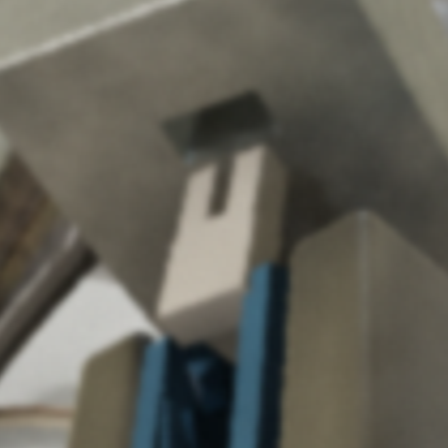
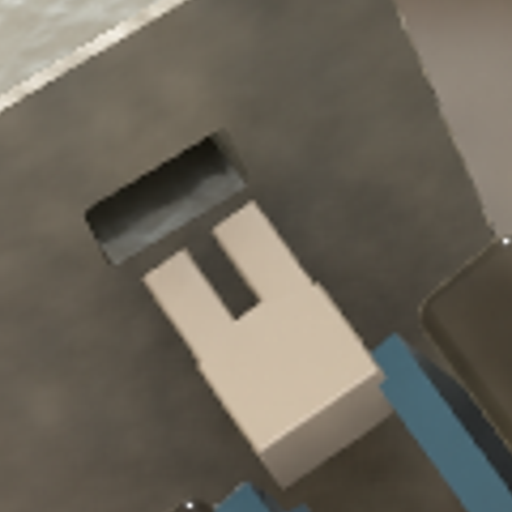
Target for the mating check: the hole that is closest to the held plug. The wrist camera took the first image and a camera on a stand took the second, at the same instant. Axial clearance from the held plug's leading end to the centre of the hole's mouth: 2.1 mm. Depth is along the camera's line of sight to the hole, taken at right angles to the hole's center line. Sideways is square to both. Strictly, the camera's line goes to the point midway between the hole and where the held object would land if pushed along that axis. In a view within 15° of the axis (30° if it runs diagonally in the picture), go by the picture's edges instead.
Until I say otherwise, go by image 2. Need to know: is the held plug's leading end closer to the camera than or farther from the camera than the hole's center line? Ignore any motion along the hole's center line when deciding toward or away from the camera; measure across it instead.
Farther

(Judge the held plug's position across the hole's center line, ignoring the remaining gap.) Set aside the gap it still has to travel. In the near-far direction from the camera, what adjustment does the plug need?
Move it nearer the camera.

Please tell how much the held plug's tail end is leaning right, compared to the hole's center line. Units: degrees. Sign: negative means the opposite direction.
0

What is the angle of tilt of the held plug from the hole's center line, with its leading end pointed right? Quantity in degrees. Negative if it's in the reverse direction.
0

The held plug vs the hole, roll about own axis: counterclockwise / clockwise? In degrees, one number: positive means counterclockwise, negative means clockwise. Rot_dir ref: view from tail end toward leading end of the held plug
6

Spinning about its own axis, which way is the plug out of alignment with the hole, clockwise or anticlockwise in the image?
It's out anticlockwise.
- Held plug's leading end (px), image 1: (239, 174)
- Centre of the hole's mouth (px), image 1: (220, 128)
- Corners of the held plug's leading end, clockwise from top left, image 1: (188, 174), (264, 141), (290, 173), (215, 205)
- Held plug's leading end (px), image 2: (209, 256)
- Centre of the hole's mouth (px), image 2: (167, 197)
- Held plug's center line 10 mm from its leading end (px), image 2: (302, 388)
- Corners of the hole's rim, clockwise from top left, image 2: (81, 211), (225, 125), (252, 183), (109, 268)
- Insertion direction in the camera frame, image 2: [-0.40, -0.64, 0.65]
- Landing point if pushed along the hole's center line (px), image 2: (189, 229)
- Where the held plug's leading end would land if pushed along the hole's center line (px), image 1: (242, 153)
